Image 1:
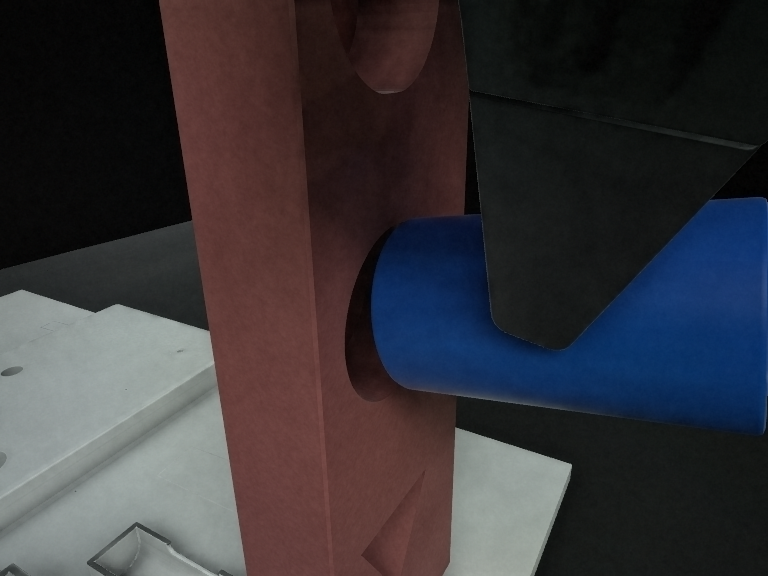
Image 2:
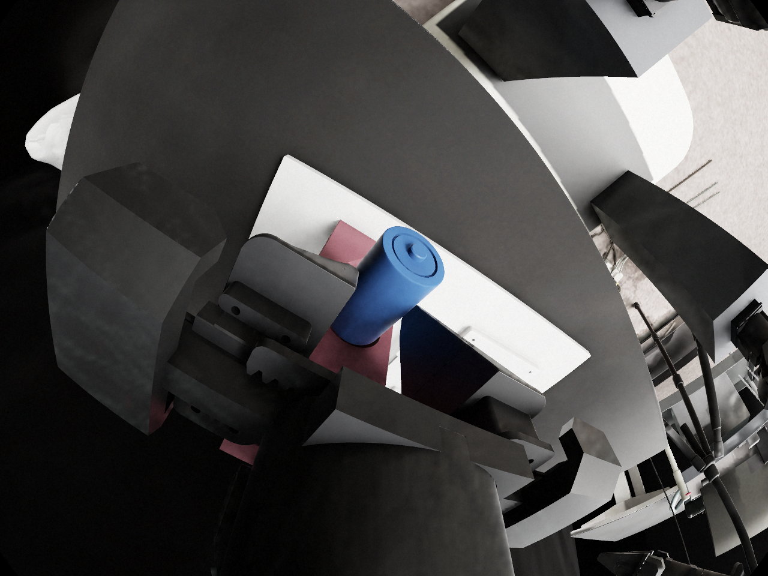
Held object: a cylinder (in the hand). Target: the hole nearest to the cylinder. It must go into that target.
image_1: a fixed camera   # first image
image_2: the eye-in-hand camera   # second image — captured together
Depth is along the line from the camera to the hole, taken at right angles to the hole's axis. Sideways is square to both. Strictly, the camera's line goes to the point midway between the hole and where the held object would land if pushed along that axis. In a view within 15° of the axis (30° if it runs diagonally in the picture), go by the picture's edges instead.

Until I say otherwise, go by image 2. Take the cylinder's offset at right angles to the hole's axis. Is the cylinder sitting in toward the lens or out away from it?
in
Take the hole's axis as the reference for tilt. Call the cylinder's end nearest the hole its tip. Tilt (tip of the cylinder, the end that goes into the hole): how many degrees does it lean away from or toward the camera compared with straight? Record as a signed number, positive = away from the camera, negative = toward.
10°
